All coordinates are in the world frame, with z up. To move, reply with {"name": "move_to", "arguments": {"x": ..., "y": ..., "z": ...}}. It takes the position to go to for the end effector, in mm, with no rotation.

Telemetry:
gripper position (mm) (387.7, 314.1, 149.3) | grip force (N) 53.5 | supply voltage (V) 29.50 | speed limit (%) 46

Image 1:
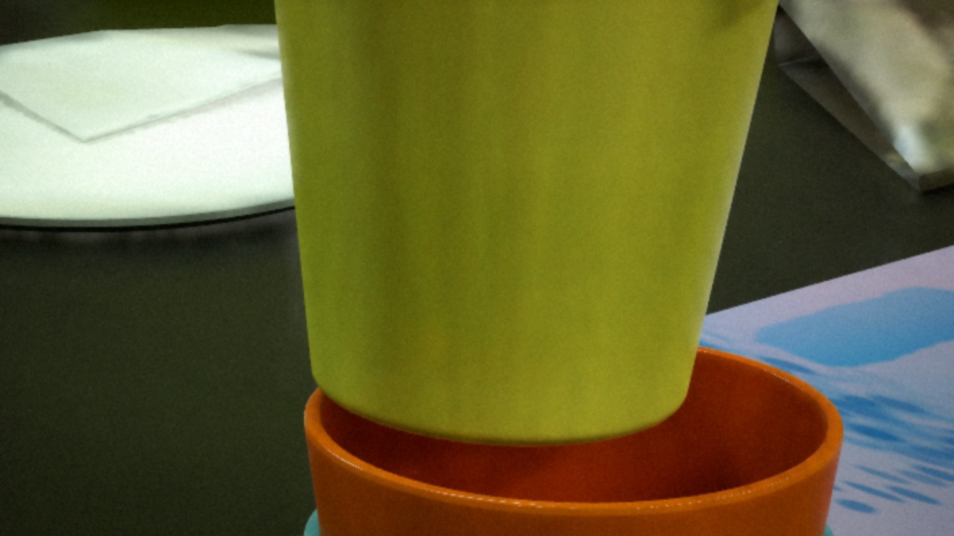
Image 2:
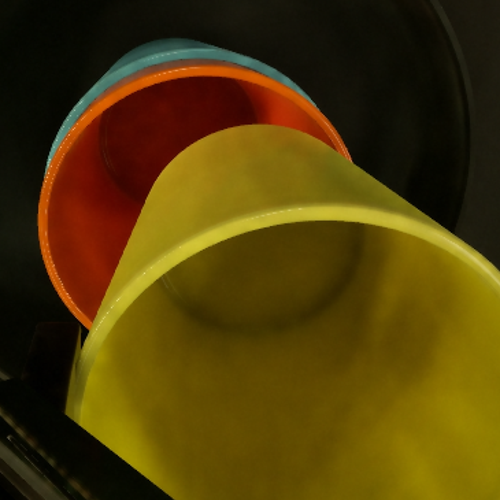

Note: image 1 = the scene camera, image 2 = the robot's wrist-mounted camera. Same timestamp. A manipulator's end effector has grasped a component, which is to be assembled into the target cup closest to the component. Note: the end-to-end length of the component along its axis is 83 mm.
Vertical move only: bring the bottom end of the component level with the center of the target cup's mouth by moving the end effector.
{"name": "move_to", "arguments": {"x": 387.7, "y": 314.1, "z": 147.8}}

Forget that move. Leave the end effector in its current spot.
{"name": "move_to", "arguments": {"x": 387.7, "y": 314.1, "z": 149.3}}
